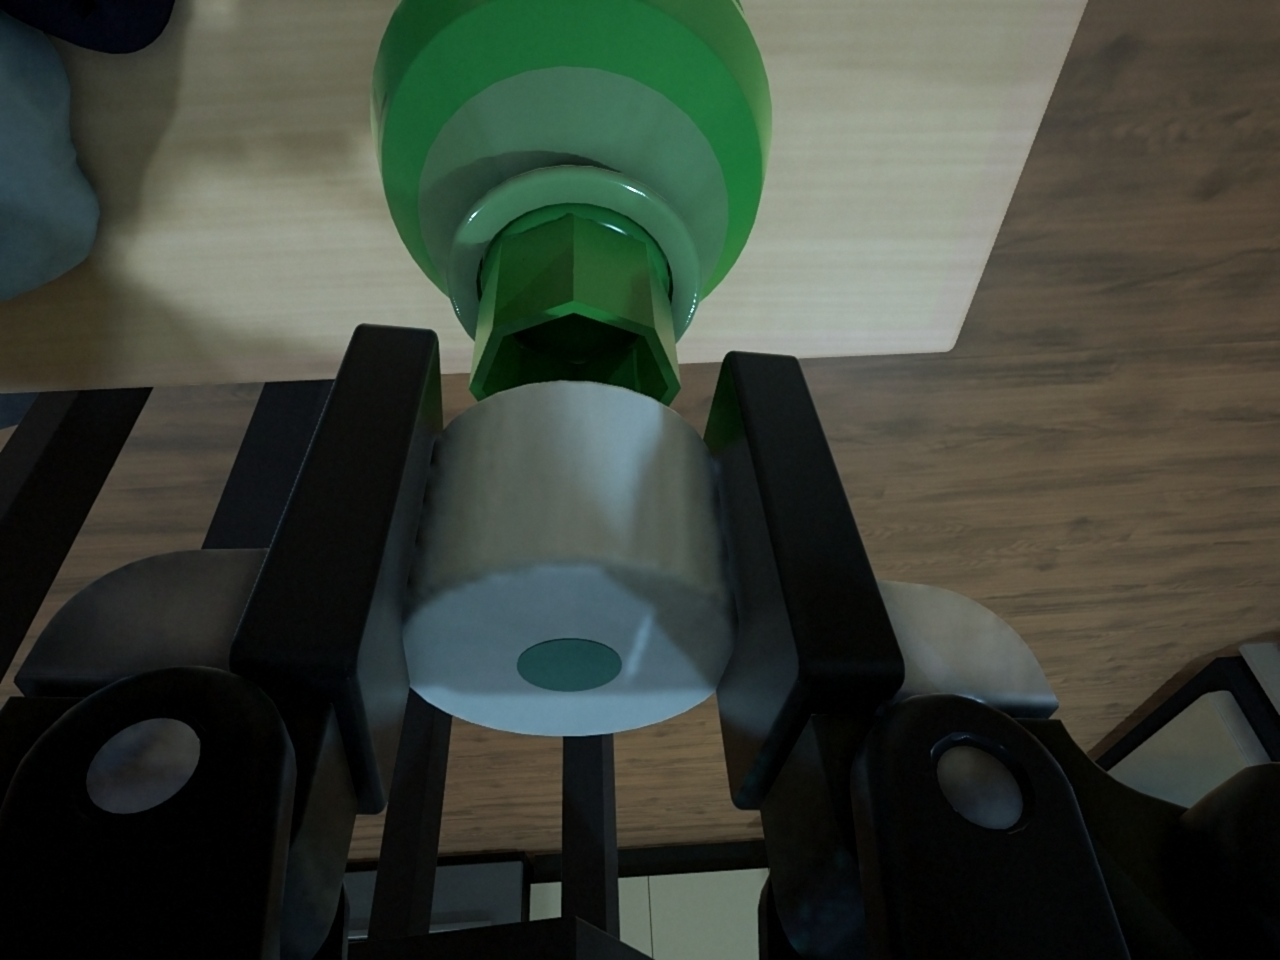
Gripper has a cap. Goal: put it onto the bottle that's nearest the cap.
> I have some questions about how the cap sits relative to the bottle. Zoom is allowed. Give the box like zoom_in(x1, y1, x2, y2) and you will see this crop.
zoom_in(370, 210, 1010, 850)
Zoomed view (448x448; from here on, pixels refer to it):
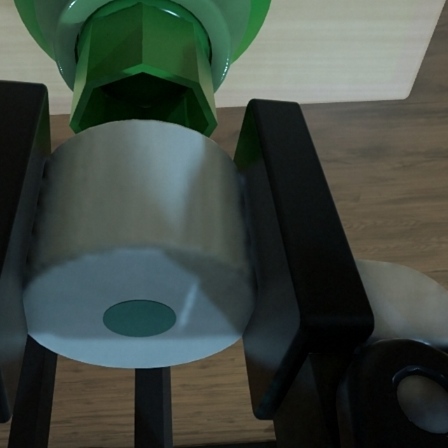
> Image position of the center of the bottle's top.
(144, 124)
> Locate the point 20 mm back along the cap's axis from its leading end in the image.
(139, 314)
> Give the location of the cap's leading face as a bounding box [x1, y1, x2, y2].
[38, 116, 241, 253]
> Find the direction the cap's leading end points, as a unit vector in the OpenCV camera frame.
[-0.05, -0.74, 0.67]
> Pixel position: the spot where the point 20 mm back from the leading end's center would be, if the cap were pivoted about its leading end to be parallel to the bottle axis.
(141, 317)
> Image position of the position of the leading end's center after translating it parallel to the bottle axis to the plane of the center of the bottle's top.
(142, 124)
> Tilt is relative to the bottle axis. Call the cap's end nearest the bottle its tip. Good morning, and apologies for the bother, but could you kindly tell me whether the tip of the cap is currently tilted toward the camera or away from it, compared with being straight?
Away
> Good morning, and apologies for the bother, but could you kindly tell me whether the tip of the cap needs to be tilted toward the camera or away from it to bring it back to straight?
Toward
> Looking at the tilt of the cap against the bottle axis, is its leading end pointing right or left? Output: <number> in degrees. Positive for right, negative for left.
1
